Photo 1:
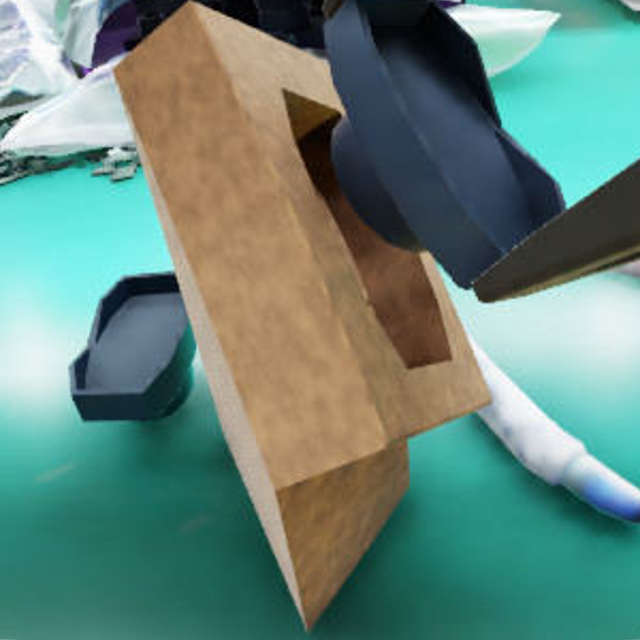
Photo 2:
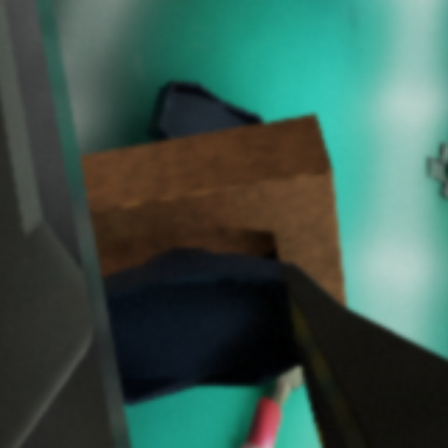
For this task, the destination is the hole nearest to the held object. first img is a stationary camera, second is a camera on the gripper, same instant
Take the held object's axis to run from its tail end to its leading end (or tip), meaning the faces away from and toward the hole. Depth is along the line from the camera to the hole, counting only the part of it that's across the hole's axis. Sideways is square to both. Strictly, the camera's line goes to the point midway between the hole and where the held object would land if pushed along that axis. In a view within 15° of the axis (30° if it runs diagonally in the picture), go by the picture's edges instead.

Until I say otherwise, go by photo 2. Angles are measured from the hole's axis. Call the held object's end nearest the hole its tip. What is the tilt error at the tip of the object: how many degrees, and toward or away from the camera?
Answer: 23.3° away from the camera
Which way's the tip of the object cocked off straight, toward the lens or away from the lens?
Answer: Away
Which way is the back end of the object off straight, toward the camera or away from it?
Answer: Toward the camera, by 23.3°.
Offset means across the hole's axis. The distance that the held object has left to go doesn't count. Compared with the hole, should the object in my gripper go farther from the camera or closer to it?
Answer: It should go farther from the camera.
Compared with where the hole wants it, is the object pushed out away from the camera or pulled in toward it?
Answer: Pulled in
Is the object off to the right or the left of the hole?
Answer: It's off to the right.
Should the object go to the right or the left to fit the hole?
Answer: It should go to the left.
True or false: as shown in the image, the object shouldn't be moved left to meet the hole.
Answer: False
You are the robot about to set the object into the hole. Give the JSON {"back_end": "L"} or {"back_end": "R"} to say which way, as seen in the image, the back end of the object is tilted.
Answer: {"back_end": "L"}
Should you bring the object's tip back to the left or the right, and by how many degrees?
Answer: The left, 3.2°
